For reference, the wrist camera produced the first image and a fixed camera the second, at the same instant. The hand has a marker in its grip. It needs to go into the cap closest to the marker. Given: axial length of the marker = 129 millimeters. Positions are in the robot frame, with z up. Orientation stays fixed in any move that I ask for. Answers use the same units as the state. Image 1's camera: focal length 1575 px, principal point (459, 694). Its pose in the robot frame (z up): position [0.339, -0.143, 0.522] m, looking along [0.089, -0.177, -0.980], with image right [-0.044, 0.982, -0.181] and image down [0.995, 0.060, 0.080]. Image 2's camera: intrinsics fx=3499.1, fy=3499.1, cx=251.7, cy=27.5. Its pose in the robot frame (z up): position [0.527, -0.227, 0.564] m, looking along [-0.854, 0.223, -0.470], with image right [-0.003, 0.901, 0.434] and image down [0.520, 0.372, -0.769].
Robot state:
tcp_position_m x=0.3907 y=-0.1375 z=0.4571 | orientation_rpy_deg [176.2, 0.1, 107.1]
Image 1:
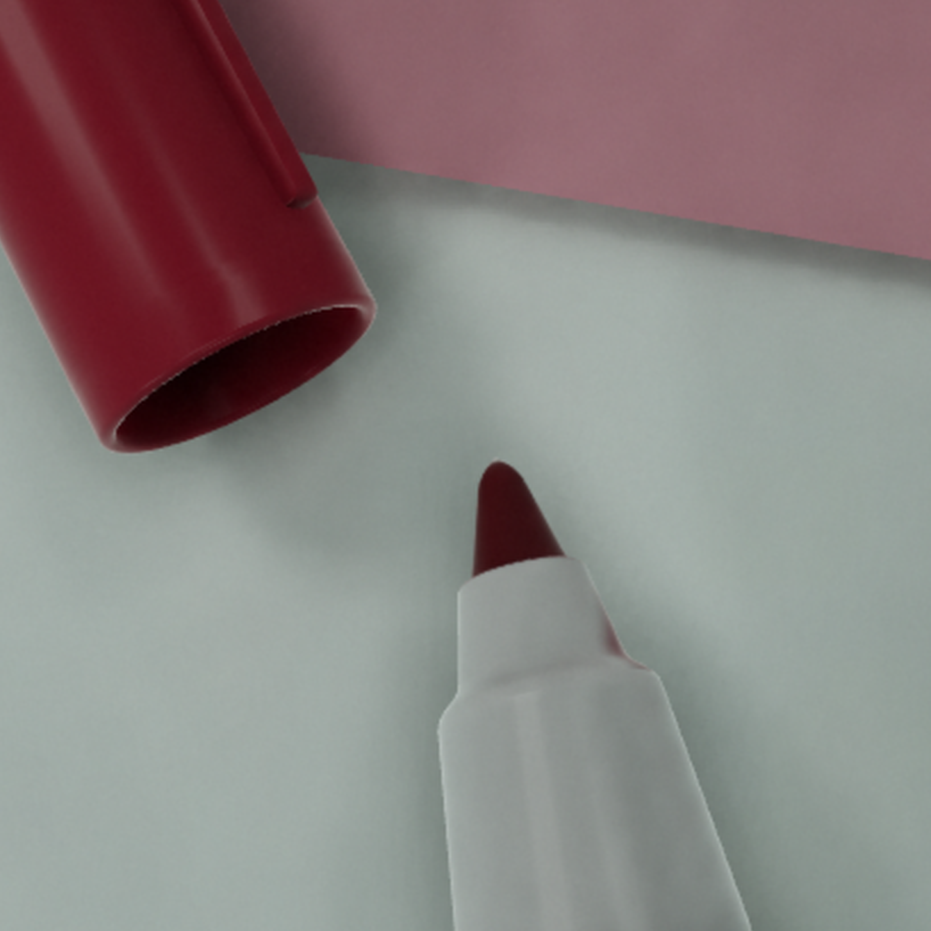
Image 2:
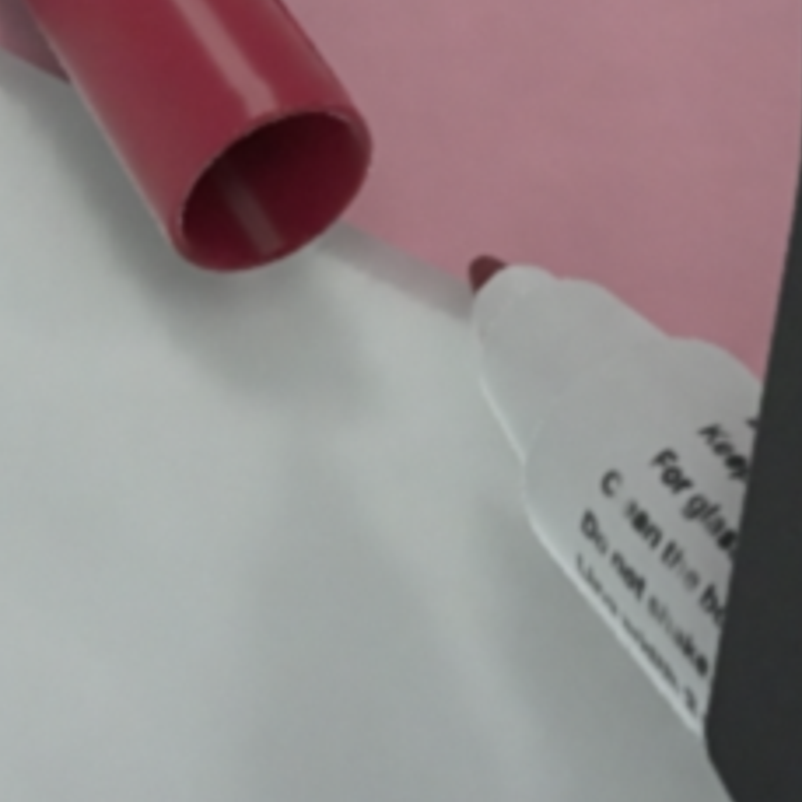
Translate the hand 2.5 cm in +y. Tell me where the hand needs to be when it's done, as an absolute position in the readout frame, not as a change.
x=0.3907 y=-0.1125 z=0.4571
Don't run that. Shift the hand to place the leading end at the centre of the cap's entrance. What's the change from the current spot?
x=-0.0036 y=-0.0136 z=-0.0029
